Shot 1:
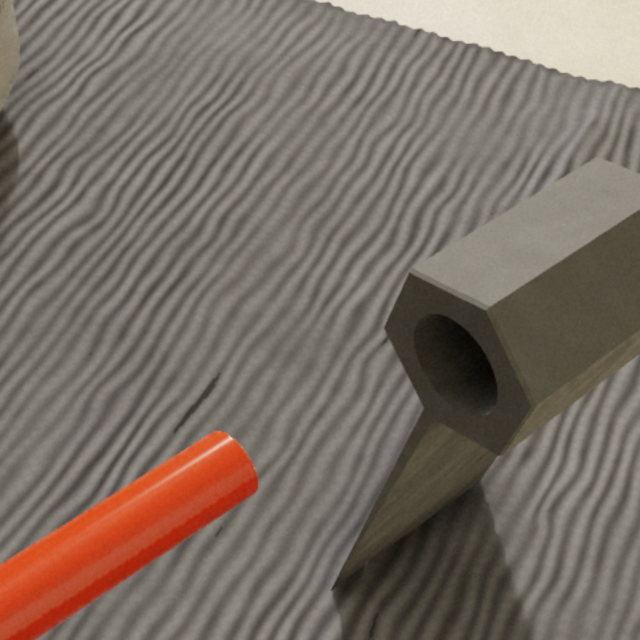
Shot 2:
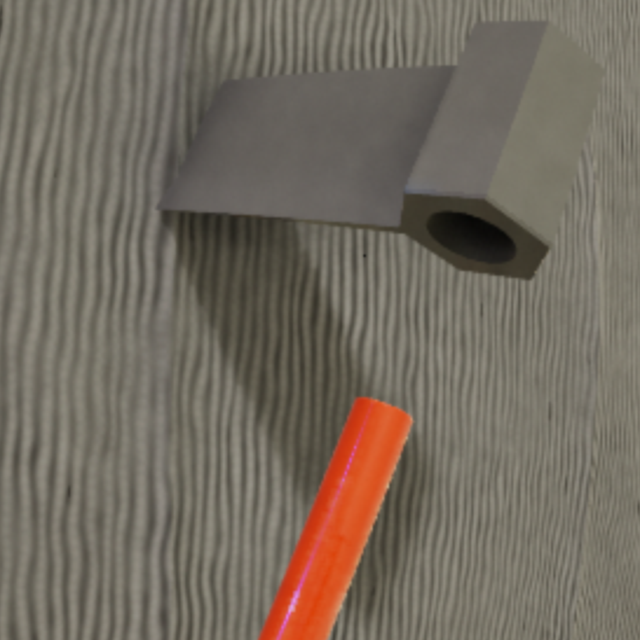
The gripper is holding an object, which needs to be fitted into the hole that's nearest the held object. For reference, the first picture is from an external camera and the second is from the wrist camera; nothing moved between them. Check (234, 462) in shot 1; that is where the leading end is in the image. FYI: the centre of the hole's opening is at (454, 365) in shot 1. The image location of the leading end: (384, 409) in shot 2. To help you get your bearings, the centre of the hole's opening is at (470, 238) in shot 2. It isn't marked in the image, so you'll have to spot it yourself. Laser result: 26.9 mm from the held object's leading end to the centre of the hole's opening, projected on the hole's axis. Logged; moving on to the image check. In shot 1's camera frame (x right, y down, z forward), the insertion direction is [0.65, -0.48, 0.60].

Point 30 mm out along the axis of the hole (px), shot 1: (238, 511)
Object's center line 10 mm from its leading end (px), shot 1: (151, 515)
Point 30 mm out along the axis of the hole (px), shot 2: (390, 445)
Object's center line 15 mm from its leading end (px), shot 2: (338, 527)
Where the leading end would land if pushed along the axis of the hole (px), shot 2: (459, 220)
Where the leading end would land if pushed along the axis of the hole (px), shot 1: (428, 337)
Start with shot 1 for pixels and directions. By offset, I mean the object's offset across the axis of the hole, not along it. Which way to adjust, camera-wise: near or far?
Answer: Near.
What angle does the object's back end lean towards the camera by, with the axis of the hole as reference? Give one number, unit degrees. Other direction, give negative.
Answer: 1
